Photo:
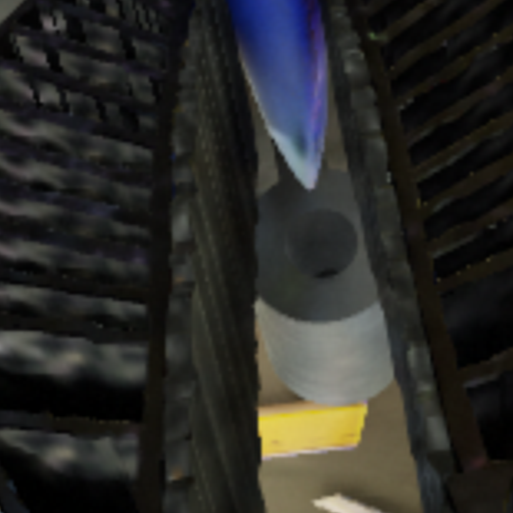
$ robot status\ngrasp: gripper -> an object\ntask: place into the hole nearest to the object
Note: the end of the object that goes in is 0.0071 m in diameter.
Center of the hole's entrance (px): (321, 242)
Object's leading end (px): (309, 184)
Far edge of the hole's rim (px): (315, 209)
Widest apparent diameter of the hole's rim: 73 px
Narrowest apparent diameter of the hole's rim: 68 px
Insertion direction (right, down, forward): [0.10, 0.61, 0.78]
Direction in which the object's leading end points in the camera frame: [0.10, 0.60, 0.79]
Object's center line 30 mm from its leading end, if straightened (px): (285, 50)
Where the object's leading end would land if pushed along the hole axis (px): (312, 200)
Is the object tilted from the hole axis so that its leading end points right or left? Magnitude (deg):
0°
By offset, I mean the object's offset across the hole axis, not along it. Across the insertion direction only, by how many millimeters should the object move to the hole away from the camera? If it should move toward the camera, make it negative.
-5.8 mm
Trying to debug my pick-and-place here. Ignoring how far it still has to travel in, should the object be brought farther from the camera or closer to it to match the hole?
Closer
